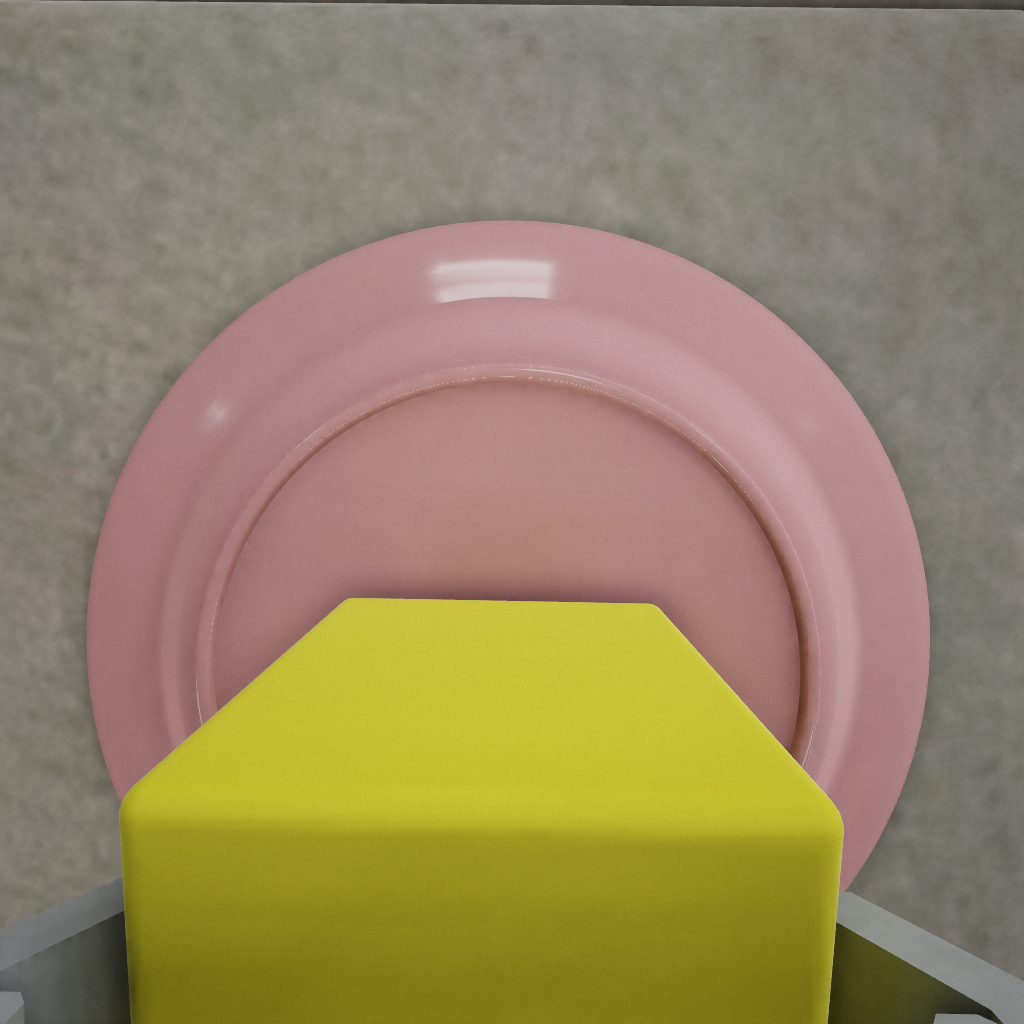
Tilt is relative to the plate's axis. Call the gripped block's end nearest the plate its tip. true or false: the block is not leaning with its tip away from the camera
true

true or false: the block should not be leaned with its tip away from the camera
false

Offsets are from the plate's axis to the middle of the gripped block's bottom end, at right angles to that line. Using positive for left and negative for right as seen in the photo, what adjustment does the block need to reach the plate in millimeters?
-1.2 mm

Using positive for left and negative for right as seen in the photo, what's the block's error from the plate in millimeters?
+1.2 mm

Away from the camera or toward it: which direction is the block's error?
Away from the camera.

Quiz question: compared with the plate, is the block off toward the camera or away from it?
Away from it
